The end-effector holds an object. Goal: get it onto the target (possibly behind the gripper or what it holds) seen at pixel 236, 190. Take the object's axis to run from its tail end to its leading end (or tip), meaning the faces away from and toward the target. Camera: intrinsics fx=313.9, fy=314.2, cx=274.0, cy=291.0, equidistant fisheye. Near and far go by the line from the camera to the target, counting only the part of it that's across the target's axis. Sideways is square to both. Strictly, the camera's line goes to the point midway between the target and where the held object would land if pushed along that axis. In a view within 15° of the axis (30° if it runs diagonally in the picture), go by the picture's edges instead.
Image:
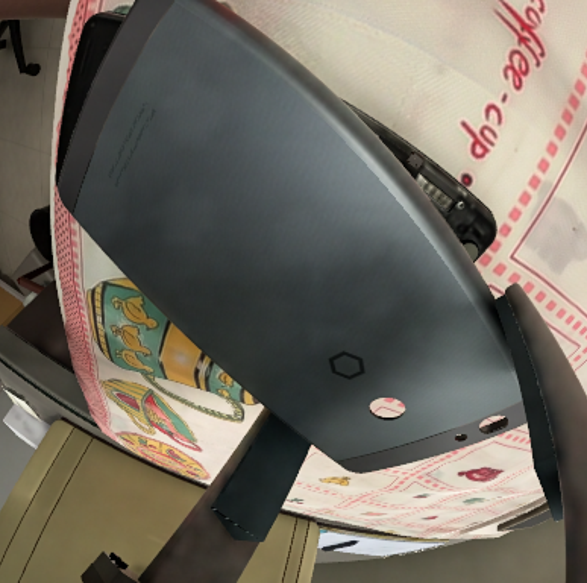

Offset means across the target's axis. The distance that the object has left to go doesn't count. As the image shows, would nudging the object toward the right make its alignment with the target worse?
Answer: Yes
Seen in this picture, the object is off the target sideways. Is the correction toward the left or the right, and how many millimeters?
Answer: Toward the left, 25.8 mm
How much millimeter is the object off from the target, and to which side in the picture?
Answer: 25.8 mm to the right
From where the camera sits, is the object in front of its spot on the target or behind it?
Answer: behind
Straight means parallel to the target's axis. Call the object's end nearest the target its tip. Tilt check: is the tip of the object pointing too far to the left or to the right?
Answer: right
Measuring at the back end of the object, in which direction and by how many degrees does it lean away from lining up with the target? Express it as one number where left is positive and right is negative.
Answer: +8°
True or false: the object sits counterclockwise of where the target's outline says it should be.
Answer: False.
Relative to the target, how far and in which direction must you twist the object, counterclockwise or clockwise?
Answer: Twist it 14° counterclockwise.
